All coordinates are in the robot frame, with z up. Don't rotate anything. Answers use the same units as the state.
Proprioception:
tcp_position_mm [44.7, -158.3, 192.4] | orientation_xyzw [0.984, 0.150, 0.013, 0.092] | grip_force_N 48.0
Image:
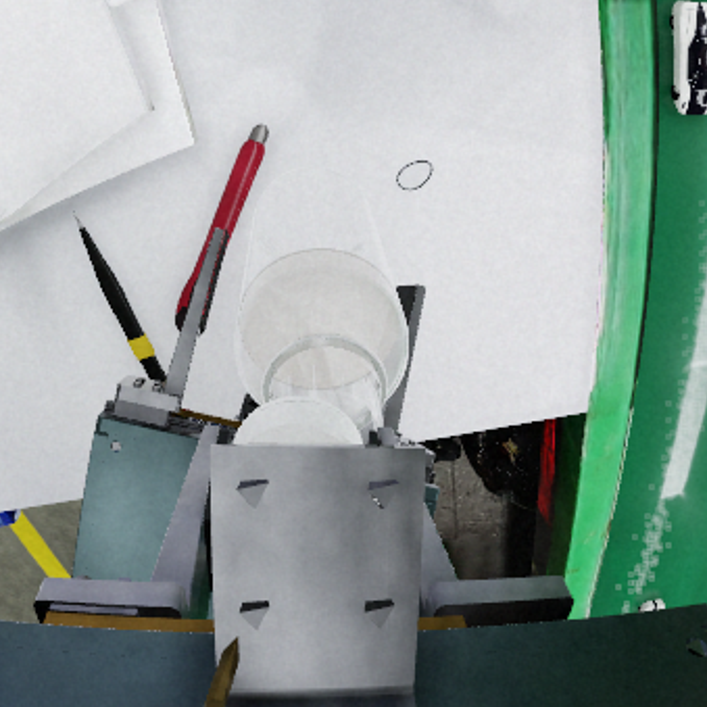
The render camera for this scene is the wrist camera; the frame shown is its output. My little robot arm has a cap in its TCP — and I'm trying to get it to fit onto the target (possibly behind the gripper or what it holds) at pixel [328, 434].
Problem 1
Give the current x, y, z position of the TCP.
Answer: [44.7, -158.3, 192.4]

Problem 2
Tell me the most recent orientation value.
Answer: [0.984, 0.150, 0.013, 0.092]
